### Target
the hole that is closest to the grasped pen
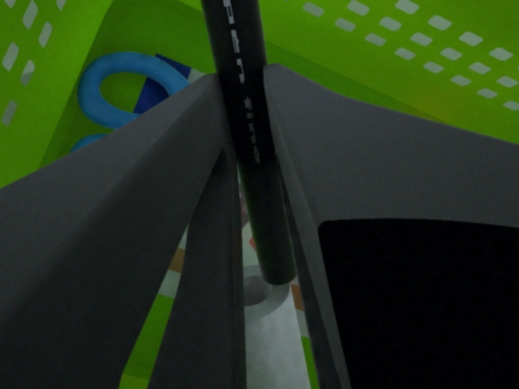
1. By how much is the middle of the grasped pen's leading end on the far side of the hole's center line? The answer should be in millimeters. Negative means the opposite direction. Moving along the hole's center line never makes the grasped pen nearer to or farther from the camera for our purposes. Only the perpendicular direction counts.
-2
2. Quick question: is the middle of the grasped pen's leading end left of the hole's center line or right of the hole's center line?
right
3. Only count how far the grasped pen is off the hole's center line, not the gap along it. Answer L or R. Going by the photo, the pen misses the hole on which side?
R
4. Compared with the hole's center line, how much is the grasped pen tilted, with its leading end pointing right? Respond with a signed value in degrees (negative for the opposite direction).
-0.7
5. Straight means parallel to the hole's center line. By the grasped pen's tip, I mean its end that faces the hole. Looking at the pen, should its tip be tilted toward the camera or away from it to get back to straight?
toward
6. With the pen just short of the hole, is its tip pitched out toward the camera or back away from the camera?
Back away from the camera
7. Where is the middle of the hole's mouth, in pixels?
(250, 290)
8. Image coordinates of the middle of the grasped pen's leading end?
(279, 273)
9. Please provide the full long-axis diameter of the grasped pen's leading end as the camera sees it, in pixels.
37
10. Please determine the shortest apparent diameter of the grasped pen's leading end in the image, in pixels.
27
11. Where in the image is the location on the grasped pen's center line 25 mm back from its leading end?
(264, 191)
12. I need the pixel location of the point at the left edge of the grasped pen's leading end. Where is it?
(261, 277)
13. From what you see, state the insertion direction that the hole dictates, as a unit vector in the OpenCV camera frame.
[0.19, 0.86, 0.47]
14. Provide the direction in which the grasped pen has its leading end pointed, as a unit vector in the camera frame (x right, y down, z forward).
[0.16, 0.81, 0.56]
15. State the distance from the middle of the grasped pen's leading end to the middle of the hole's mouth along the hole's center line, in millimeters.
5
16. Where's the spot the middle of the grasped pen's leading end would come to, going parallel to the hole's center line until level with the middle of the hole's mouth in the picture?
(282, 288)
